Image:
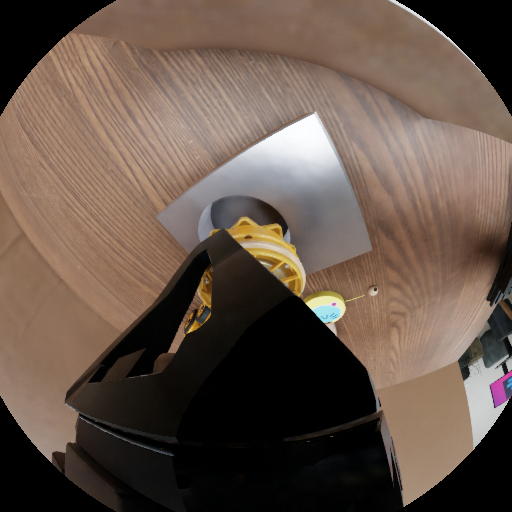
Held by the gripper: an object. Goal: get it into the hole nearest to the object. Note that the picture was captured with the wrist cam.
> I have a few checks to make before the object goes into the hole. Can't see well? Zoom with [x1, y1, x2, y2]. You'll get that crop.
[170, 140, 360, 330]
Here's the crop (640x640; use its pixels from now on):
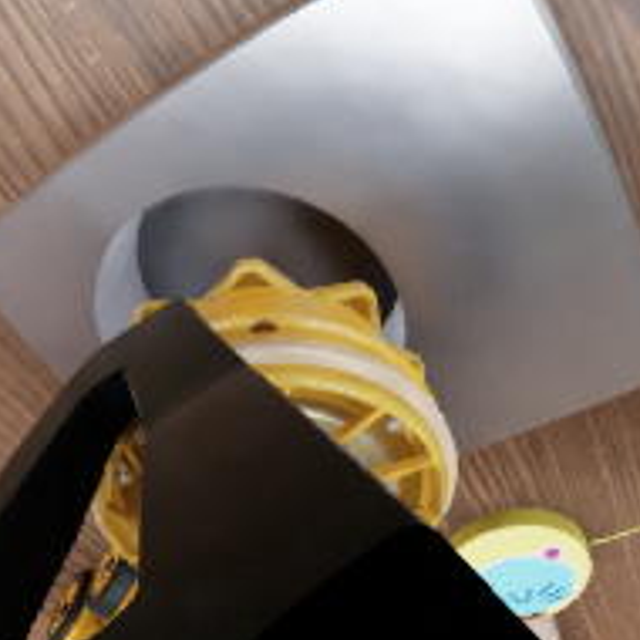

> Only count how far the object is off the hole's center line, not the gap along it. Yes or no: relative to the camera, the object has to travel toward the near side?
Yes

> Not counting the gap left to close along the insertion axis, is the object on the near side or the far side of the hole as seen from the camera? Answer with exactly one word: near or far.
far

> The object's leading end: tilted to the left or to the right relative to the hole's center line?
Left

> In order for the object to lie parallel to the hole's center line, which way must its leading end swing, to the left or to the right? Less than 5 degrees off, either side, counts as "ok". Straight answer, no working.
Right

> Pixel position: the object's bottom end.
(264, 395)

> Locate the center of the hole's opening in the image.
(243, 334)

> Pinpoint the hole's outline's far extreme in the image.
(215, 442)

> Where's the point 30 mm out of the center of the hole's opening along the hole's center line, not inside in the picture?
(203, 461)

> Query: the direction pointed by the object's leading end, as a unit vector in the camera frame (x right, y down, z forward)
[-0.06, -0.65, 0.75]

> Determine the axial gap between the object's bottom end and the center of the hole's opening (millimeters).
8.7

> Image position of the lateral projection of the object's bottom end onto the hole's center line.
(233, 365)

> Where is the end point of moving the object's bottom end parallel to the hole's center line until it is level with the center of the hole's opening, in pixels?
(272, 363)
